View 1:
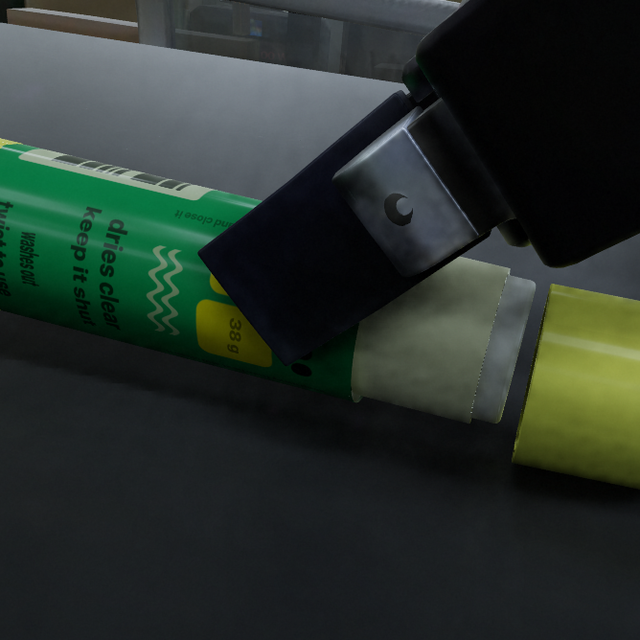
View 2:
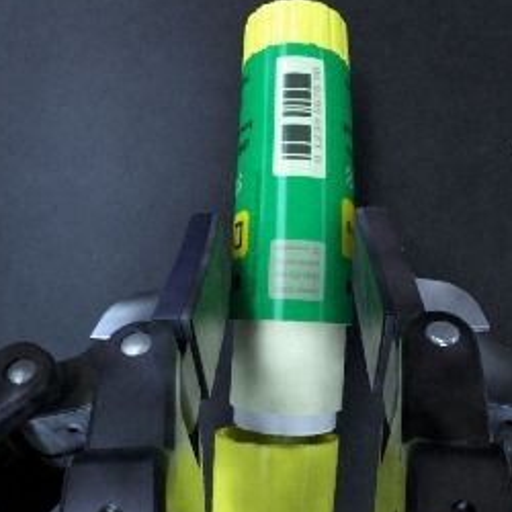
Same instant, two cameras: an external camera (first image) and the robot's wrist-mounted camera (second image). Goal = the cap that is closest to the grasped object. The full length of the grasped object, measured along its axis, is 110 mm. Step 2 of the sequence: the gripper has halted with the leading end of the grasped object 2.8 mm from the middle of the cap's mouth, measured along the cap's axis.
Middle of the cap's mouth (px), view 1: (530, 374)
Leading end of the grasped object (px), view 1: (518, 354)
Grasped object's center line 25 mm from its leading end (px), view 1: (377, 319)
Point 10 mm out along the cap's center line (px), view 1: (472, 362)
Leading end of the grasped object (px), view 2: (284, 425)
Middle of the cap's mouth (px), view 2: (277, 434)
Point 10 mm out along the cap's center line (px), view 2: (279, 395)
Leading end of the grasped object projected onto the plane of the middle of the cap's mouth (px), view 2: (283, 436)
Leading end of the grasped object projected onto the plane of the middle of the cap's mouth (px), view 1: (534, 357)
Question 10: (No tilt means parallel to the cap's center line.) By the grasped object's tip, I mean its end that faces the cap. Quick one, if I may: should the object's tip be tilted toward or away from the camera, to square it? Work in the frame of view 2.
Toward
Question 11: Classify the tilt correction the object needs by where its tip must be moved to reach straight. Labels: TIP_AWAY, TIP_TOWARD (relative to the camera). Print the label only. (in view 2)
TIP_TOWARD
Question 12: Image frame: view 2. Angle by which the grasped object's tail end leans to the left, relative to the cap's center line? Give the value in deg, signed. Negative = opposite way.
-0.6
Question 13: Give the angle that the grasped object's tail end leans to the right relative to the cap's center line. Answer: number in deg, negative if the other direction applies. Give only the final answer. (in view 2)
0.6
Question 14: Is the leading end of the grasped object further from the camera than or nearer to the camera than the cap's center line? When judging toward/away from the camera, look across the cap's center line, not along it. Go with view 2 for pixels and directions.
Nearer
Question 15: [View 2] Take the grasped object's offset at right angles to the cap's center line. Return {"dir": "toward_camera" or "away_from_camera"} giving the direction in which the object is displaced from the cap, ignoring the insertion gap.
{"dir": "toward_camera"}
